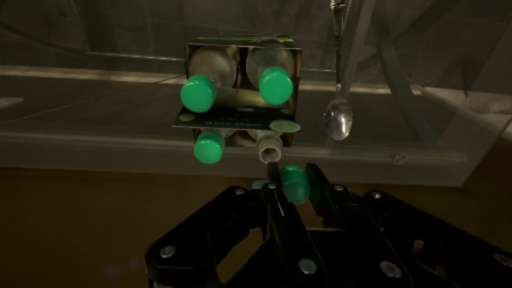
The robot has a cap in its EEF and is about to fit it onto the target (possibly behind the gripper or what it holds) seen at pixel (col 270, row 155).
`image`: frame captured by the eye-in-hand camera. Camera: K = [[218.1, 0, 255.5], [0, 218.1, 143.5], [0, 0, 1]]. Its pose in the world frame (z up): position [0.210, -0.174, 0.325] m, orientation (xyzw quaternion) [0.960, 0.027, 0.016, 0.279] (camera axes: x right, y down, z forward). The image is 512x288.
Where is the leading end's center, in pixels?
x=290, y=177

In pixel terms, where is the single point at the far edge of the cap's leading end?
x=291, y=189

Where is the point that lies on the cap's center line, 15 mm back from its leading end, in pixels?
x=293, y=192

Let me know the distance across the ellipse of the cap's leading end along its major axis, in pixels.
33 px

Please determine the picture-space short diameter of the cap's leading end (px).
24 px

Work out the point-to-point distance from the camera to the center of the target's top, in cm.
19.7 cm

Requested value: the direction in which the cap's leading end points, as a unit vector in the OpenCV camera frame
[-0.01, -0.55, 0.83]

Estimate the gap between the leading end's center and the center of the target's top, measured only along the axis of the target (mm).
32 mm

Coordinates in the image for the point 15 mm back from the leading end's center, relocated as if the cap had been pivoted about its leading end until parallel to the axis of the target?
x=293, y=191

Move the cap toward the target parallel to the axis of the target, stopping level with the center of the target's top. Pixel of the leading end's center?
x=284, y=153

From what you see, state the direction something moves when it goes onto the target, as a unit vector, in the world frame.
[0.00, 0.00, -1.00]

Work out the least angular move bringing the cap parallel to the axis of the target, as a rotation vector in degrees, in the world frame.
[-1, 0, 0]

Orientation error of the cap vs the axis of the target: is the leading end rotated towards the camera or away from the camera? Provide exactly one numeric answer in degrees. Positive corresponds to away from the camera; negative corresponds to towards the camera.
-1

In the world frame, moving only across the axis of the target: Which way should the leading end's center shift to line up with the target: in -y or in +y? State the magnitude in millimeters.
-y, 2 mm

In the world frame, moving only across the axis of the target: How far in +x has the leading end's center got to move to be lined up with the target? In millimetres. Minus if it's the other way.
-13
